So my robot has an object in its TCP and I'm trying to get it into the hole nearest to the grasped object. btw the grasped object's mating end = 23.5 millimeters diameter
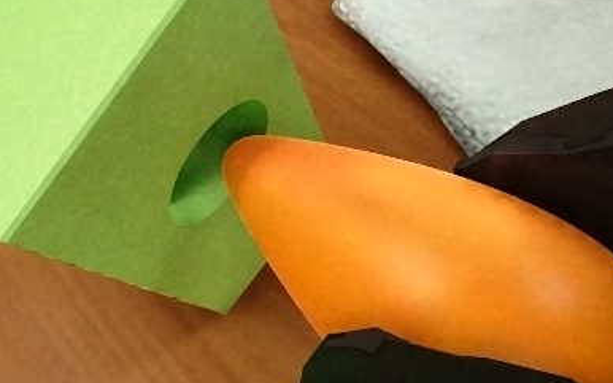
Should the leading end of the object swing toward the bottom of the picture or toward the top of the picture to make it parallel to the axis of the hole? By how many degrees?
1 degree down
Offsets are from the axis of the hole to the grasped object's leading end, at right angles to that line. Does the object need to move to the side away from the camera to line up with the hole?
Yes
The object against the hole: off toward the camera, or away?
toward the camera
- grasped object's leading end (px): x=228, y=150
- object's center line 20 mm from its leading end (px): x=335, y=224
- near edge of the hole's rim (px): x=193, y=147
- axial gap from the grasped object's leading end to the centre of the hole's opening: 3 mm
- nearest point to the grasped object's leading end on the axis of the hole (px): x=232, y=173
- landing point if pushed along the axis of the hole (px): x=215, y=141
